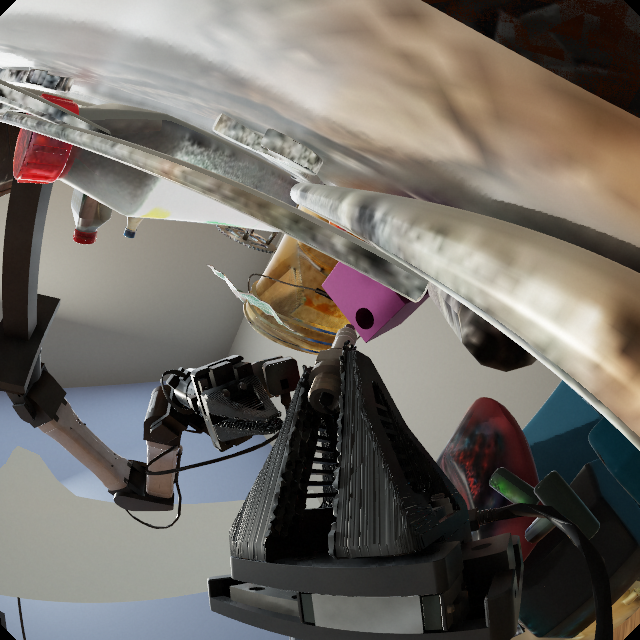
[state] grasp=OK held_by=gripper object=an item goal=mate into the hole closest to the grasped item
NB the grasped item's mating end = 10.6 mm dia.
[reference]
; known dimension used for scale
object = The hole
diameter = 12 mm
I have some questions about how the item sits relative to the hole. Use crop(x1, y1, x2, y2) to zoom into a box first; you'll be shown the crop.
crop(260, 270, 410, 420)
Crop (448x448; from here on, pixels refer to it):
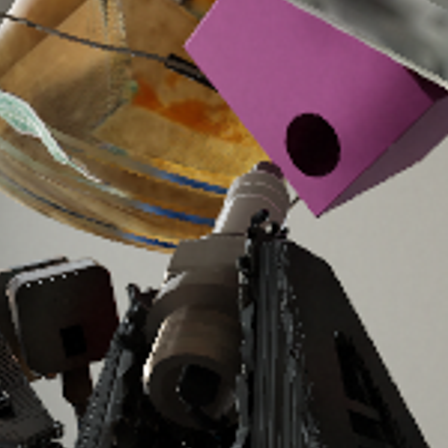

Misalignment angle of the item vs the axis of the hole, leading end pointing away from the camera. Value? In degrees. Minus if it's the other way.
21

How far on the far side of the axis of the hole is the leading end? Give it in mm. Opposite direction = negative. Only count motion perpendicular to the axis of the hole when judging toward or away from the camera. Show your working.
Leading end at (267, 174), hole at (312, 145)
Gap along the axis ≈ 10.7 mm
Pushed straight in, it lands at (302, 158)
Its miss has a component of 14.2 px farther from the camera
Scale that way ≈ 4.3 px/mm
Offset = 14.2 / 4.3 = 3.3 mm
Answer: 3.3
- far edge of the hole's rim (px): (288, 155)
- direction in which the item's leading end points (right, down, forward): [0.23, -0.45, 0.86]
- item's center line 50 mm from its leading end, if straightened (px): (44, 271)
